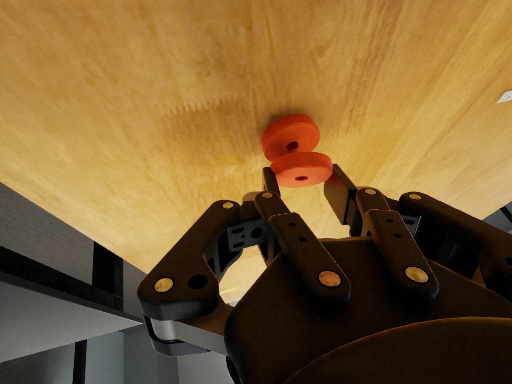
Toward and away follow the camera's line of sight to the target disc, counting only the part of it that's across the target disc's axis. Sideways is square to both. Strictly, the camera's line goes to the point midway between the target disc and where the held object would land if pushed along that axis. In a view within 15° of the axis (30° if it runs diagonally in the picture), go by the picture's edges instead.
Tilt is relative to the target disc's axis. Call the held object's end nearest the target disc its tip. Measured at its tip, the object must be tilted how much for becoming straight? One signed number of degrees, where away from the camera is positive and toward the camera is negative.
+9.4°

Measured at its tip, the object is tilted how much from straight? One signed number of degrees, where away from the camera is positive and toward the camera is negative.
-9.4°

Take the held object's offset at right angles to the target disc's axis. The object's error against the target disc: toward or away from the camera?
Away

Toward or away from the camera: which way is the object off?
Away from the camera

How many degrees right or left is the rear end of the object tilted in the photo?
15.7° left.

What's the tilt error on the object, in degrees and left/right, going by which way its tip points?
15.7° right
